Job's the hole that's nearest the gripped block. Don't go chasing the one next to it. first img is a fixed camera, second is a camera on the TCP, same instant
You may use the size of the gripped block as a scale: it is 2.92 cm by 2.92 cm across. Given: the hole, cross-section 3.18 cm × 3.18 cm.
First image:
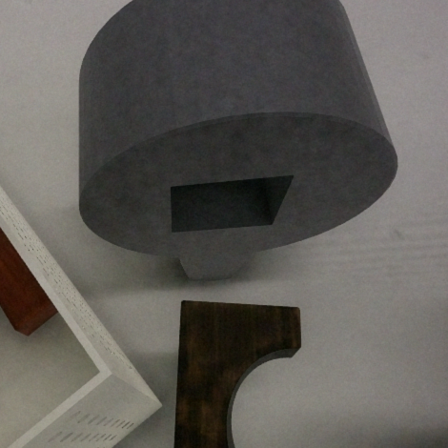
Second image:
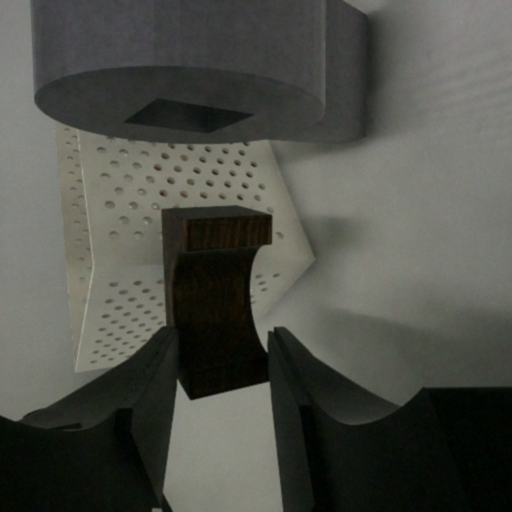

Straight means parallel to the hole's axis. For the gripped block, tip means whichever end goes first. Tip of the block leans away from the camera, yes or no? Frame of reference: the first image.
No

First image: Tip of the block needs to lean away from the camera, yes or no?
Yes

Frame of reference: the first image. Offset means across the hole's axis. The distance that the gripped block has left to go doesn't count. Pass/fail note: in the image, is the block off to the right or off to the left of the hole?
Off to the left

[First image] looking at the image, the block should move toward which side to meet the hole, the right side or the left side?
the right side

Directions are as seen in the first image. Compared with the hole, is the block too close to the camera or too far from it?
Too far

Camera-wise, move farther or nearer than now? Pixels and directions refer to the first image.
Nearer

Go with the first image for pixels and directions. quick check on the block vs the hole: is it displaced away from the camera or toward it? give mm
away from the camera, 9 mm

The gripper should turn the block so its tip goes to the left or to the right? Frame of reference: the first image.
So the tip goes to the left.
